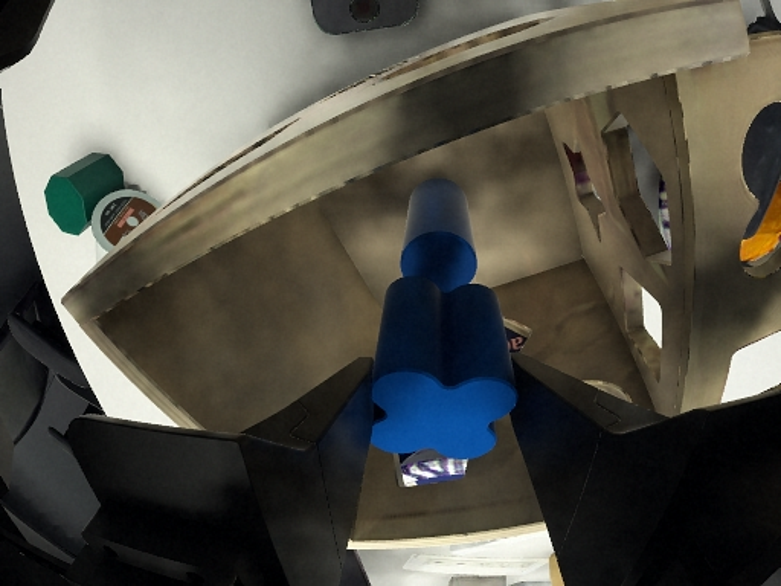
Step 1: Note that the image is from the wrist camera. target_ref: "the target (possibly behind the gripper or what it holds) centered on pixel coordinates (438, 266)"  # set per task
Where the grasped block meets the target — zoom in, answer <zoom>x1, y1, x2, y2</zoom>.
<zoom>310, 170, 600, 460</zoom>
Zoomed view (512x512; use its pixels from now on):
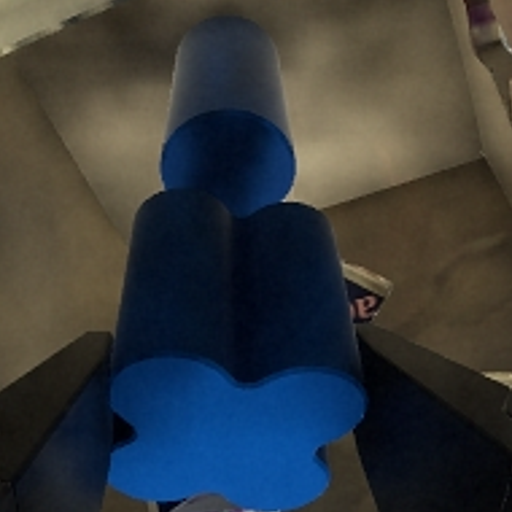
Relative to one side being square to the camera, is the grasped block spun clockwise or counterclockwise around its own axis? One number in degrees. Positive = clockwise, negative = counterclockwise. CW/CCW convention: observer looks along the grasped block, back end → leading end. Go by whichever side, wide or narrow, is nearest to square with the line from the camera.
+10
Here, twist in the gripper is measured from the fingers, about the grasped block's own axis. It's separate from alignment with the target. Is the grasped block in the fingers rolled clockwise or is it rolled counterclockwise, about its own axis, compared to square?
Clockwise
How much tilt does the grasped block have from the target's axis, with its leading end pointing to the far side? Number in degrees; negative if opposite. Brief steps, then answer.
If it were straight, the grasped block would be seen about 41° from end-on
It's seen about 40° from end-on
Its back end leans 41 - 40 = 1° to the near side, so its leading end points to the far side
Answer: +1
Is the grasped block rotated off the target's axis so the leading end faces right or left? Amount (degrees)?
Left, 1°
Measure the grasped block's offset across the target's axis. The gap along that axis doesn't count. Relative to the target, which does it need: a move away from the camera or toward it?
toward
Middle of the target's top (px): [228, 172]
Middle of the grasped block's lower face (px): [226, 274]
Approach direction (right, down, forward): [0.10, -0.59, 0.80]
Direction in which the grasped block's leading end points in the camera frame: [0.09, -0.58, 0.81]
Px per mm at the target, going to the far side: 4.0
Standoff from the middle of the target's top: 26.0 mm
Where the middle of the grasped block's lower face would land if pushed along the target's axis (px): [226, 195]
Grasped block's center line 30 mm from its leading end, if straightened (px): [223, 399]
